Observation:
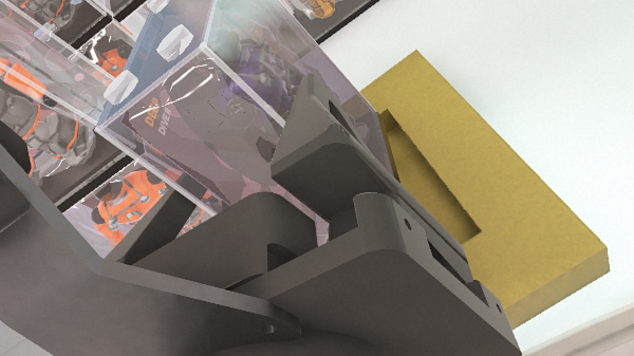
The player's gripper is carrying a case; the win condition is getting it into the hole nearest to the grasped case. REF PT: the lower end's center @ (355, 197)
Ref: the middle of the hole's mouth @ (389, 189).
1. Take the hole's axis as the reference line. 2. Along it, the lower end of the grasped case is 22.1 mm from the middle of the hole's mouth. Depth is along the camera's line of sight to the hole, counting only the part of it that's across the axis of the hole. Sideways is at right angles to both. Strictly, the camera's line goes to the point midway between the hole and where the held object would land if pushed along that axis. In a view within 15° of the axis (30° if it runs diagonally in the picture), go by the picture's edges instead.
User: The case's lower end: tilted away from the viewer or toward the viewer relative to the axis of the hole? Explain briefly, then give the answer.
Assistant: If it were straight, the case would be seen about 33° from end-on
It's seen about 49° from end-on
Its rear end leans 49 - 33 = 16° away from the viewer, so its lower end points toward the viewer
Final answer: Toward
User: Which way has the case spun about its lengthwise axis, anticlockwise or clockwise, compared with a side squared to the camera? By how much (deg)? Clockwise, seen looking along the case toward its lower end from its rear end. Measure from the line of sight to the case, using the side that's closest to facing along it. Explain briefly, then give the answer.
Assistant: Across its lower end, its midline runs from (316, 218) to (398, 174)
Square to the camera, that would run from (321, 233) to (389, 161)
So it's rolled about 27° clockwise
Final answer: 27° clockwise
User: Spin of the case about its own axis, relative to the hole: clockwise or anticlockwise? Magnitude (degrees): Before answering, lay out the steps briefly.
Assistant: Across its lower end, its midline runs from (316, 218) to (398, 174)
Matched to the hole, that would run from (317, 226) to (395, 167)
So it's rolled about 13° clockwise
Final answer: 13° clockwise
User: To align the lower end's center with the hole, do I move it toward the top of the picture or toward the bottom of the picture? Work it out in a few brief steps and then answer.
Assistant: Lower end at (355, 197), hole at (389, 189)
Gap along the axis ≈ 22.1 mm
Pushed straight in, it lands at (373, 214)
Its miss has a component of 28.8 px toward the bottom of the picture
Scale that way ≈ 2.0 px/mm
Offset = 28.8 / 2.0 = 14.4 mm
Final answer: Up
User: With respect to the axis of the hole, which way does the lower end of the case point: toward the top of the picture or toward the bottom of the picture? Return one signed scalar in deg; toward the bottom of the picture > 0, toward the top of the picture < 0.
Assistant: 0
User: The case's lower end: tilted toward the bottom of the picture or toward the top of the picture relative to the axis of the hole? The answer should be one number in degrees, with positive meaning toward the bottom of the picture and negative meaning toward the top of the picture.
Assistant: 0
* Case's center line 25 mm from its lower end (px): (323, 167)
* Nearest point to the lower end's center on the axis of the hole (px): (372, 171)
